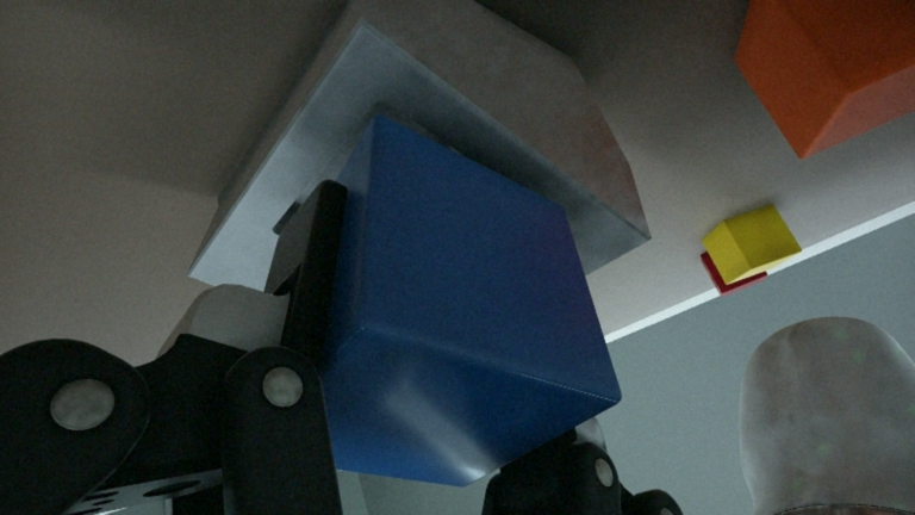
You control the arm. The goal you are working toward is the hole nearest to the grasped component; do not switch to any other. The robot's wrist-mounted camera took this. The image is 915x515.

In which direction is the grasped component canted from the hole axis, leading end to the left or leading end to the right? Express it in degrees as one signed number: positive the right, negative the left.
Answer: -5
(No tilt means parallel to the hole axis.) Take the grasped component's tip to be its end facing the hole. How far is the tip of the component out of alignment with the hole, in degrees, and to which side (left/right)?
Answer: 5 degrees, left
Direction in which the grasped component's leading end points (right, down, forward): [-0.07, -0.74, 0.66]
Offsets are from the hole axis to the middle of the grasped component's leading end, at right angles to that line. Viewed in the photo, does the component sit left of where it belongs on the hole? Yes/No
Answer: No
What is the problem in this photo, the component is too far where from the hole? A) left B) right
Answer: B
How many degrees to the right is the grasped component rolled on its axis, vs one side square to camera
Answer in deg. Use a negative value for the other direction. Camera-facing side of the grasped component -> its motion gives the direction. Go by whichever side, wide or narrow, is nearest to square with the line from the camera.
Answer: 31
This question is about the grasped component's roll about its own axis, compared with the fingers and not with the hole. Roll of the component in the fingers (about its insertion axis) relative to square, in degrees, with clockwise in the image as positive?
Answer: -6°
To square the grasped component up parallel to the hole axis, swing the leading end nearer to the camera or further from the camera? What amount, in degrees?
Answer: Nearer, 3 deg
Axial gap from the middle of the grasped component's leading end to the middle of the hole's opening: 7.3 mm
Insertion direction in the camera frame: [0.02, -0.78, 0.63]
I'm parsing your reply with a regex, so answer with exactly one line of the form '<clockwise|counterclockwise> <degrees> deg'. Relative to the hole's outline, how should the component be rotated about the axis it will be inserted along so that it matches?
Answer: clockwise 6 deg
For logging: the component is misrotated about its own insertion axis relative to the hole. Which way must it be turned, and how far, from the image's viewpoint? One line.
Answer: clockwise 6 degrees
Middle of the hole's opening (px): [409, 225]
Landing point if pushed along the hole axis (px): [424, 211]
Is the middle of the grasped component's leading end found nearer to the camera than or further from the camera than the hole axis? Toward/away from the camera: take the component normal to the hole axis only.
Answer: Nearer
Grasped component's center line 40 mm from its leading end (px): [426, 384]
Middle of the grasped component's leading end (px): [422, 232]
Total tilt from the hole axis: 6 deg
